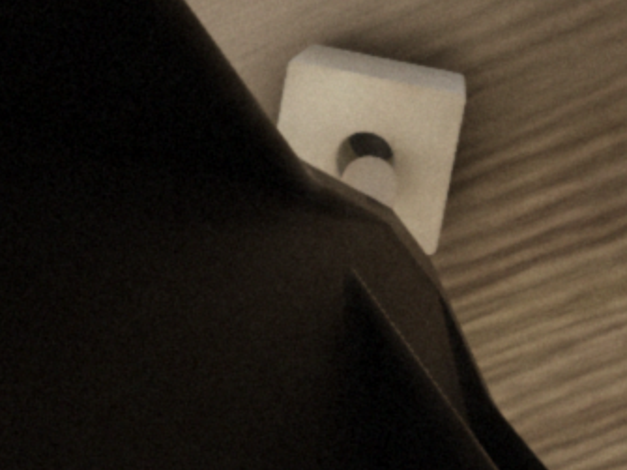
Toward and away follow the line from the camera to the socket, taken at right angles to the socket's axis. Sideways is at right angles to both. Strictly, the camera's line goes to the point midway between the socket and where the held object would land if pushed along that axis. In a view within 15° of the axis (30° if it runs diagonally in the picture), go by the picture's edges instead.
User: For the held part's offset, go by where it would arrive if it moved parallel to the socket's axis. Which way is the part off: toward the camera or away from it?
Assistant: Away from the camera, 2.2 mm.
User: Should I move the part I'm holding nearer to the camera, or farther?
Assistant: I should move it nearer.
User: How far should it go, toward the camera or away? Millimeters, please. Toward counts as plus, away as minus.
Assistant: +2.2 mm
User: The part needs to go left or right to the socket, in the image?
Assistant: Left
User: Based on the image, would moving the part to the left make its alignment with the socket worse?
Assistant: No
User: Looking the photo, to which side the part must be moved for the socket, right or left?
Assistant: Left
